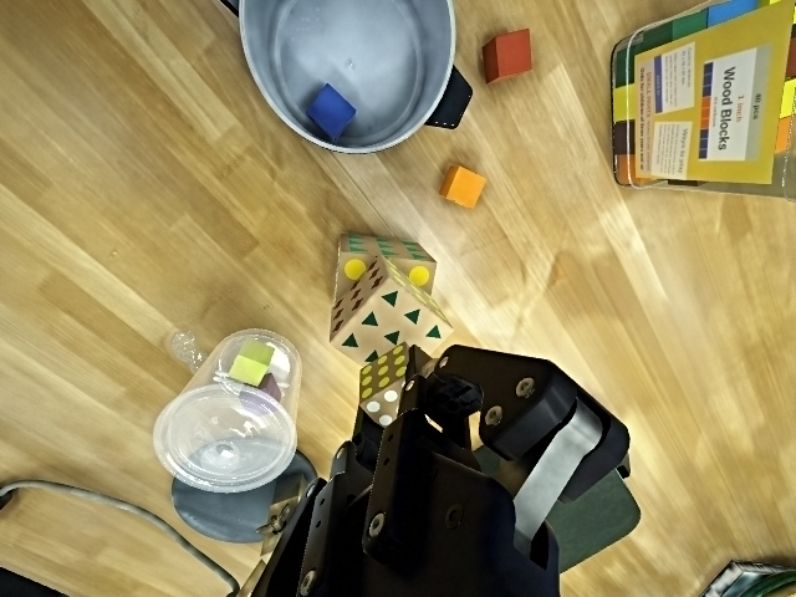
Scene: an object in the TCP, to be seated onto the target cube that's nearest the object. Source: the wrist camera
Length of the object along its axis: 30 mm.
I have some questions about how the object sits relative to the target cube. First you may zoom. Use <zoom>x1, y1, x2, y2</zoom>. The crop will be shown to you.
<zoom>270, 220, 520, 470</zoom>
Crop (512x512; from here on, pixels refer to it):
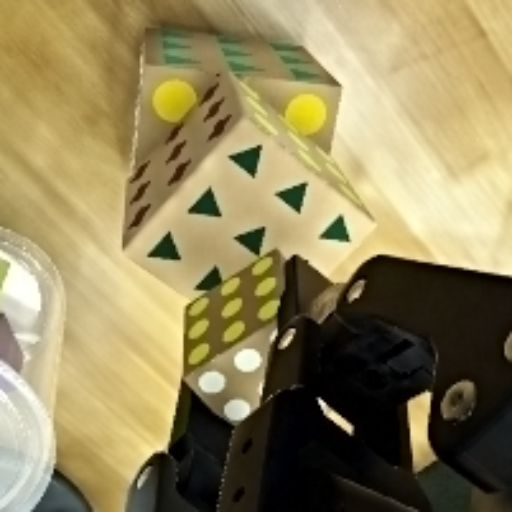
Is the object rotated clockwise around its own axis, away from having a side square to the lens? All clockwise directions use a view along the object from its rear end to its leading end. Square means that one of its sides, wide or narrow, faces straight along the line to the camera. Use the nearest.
no
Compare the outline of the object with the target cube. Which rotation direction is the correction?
Counterclockwise
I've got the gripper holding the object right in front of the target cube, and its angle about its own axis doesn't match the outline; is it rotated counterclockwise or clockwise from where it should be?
It's rotated 13.2° clockwise from where it should be.
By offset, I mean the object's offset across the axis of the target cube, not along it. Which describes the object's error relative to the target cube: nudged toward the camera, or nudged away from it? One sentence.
It's nudged away from the camera.
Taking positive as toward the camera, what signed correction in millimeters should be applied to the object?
+10.7 mm
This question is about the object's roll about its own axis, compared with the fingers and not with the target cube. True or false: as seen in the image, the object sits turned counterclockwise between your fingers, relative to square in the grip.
False
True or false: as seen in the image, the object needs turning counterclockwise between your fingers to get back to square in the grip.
True
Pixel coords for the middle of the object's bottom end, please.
(261, 315)
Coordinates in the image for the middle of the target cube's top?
(252, 240)
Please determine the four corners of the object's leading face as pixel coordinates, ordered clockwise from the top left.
(183, 305), (276, 246), (337, 324), (247, 379)
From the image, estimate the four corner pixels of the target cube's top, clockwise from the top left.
(245, 114), (379, 226), (258, 350), (119, 254)
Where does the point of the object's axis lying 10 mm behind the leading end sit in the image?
(264, 337)
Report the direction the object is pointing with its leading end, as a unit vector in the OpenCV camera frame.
[-0.08, -0.37, 0.93]
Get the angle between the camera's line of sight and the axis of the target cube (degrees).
28.2 deg
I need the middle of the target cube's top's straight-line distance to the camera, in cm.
20.9 cm
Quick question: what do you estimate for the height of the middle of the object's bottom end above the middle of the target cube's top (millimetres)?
21.7 mm
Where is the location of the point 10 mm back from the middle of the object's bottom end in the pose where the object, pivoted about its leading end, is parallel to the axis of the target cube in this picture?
(267, 336)
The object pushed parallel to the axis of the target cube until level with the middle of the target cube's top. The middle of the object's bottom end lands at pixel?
(250, 274)
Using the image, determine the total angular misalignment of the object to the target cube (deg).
4.0 deg
